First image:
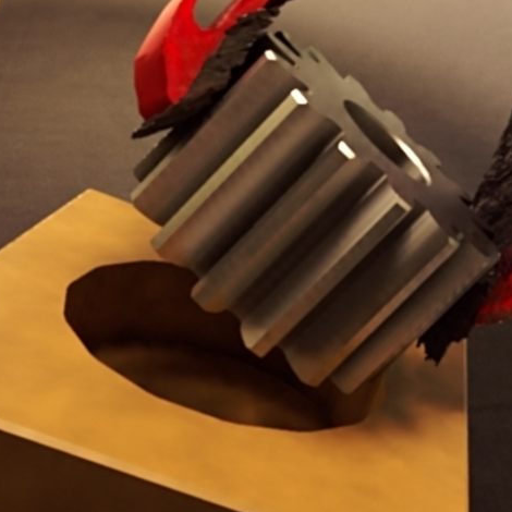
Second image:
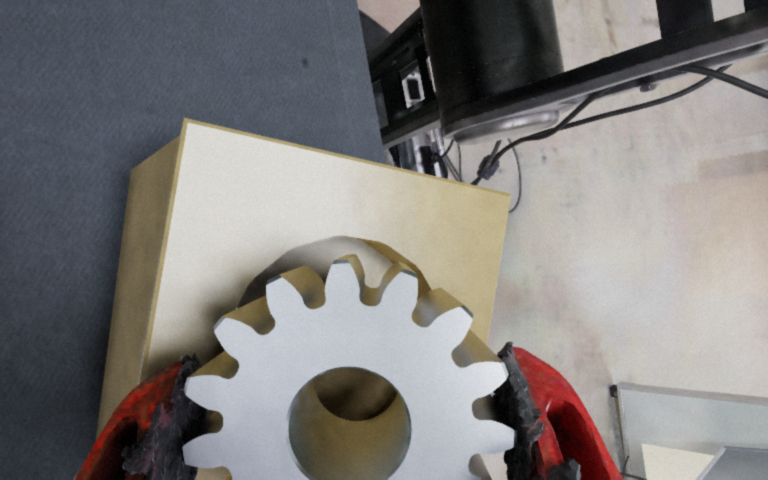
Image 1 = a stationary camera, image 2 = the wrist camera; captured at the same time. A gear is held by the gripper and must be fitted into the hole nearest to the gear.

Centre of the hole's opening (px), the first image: (232, 337)
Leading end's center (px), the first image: (258, 274)
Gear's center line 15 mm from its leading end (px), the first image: (334, 196)
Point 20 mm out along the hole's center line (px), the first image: (283, 203)
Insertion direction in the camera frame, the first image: [-0.38, 0.91, 0.19]
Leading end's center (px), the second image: (356, 376)
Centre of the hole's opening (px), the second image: (342, 351)
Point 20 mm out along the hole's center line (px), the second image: (384, 383)
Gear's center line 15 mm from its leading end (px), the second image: (352, 403)
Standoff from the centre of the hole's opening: 9 mm
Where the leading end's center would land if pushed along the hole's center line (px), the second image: (340, 363)
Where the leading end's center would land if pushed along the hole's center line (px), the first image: (236, 331)

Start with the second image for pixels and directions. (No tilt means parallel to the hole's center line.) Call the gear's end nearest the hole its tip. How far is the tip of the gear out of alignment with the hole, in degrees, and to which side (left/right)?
22 degrees, right

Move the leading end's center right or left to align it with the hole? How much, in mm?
0 mm

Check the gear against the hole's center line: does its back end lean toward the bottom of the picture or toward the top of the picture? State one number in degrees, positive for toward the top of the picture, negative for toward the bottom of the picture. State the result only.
3

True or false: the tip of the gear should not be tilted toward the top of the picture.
False

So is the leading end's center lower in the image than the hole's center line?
Yes

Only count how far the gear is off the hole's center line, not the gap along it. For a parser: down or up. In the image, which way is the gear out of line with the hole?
down

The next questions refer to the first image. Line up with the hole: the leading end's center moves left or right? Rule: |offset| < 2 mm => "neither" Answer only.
neither
